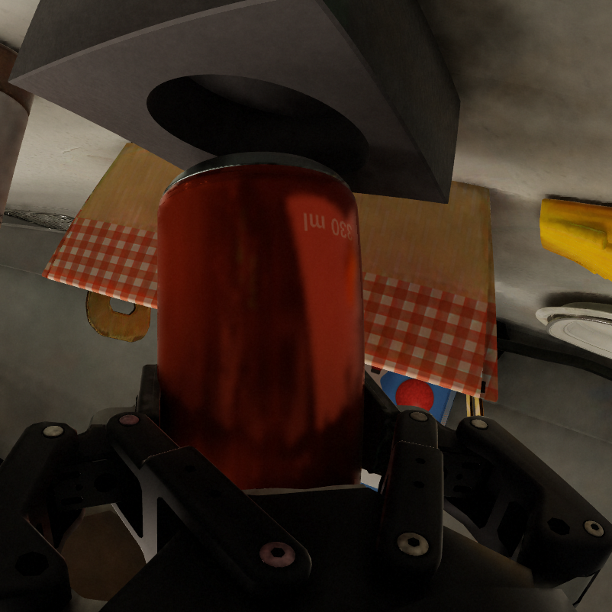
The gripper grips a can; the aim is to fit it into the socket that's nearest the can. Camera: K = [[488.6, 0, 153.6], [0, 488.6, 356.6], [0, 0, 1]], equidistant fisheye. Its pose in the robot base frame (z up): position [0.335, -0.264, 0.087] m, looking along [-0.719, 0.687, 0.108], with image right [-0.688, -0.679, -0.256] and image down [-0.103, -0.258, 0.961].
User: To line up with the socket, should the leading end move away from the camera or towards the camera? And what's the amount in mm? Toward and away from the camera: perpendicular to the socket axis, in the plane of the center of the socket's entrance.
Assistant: Towards, 21.0 mm

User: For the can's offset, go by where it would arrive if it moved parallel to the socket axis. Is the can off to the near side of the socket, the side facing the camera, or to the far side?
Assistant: far

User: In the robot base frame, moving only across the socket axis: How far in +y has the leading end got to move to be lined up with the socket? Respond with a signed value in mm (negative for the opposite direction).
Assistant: -10.2

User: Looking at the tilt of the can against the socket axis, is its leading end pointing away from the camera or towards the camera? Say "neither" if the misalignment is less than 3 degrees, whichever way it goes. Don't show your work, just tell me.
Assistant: Away

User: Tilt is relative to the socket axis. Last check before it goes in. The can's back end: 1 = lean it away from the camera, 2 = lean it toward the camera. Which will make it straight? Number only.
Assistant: 1

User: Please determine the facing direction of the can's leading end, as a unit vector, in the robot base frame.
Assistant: [0.09, 0.27, -0.96]

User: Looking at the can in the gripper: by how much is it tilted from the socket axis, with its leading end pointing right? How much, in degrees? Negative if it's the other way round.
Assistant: -16

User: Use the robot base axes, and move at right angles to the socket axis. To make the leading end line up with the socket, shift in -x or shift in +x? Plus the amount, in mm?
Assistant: +x, 18.7 mm

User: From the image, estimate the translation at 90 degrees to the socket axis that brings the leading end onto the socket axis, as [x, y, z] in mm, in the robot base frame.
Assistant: [18.7, -10.2, 0.0]
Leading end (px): [256, 182]
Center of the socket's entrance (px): [257, 132]
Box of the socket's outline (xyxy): [146, 74, 369, 176]
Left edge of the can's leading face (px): [174, 183]
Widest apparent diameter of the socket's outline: 229 px
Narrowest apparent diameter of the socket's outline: 86 px
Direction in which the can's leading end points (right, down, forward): [0.00, -1.00, 0.02]
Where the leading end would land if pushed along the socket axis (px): [262, 157]
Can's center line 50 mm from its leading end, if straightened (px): [219, 325]
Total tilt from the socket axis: 17 degrees
